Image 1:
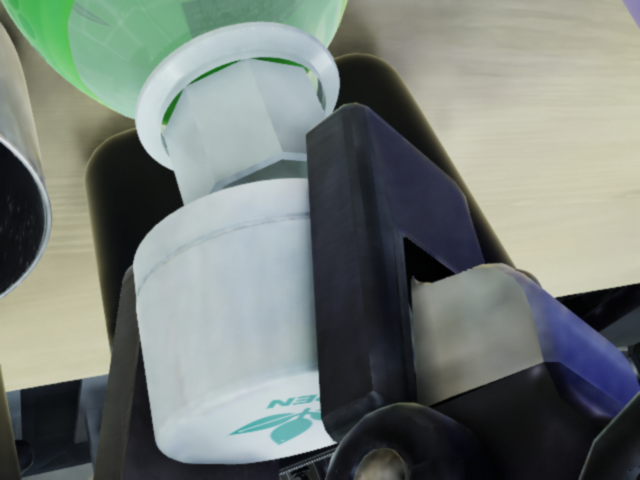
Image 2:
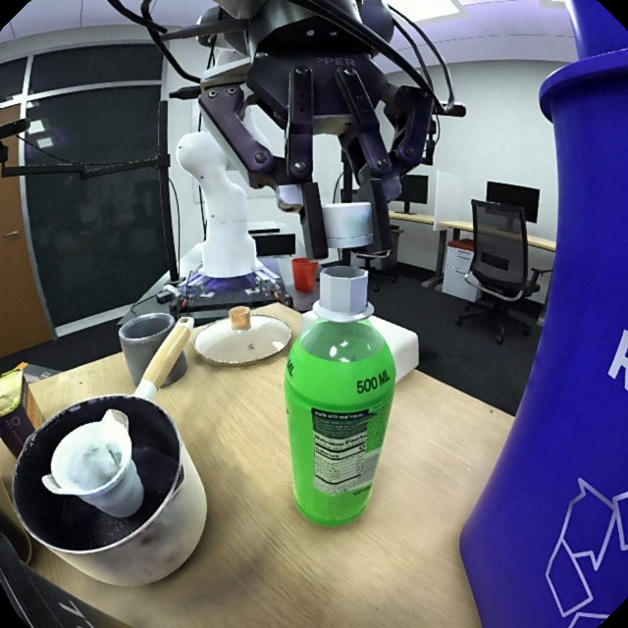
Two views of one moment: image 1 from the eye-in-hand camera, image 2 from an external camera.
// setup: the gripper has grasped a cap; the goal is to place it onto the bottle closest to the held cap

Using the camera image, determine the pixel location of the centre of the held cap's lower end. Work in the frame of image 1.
(259, 251)

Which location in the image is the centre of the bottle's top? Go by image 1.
(277, 208)

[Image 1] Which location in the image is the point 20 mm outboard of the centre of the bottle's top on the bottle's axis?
(323, 333)

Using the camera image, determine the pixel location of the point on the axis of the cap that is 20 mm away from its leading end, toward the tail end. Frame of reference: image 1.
(296, 414)

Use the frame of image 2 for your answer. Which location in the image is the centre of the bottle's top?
(344, 272)

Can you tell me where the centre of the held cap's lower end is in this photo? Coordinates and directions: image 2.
(344, 243)

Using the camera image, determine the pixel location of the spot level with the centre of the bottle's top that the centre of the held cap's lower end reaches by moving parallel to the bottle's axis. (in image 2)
(344, 265)

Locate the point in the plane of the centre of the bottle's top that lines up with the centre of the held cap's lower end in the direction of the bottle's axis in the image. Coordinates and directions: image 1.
(232, 171)

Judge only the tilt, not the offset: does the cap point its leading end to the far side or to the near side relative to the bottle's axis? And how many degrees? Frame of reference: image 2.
near side, 1 degree

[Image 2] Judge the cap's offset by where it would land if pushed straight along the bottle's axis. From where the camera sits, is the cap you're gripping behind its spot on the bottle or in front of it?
Behind

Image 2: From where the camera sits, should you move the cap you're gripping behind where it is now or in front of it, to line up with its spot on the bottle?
In front

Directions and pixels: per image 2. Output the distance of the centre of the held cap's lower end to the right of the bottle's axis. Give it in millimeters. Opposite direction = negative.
0

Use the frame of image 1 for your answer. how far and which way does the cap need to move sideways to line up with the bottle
4 mm right

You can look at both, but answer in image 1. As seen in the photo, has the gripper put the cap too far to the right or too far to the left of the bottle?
It has put it too far to the left.

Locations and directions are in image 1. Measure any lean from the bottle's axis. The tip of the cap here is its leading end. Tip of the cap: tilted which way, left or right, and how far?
5° to the right

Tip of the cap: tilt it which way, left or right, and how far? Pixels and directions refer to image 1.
5° to the left
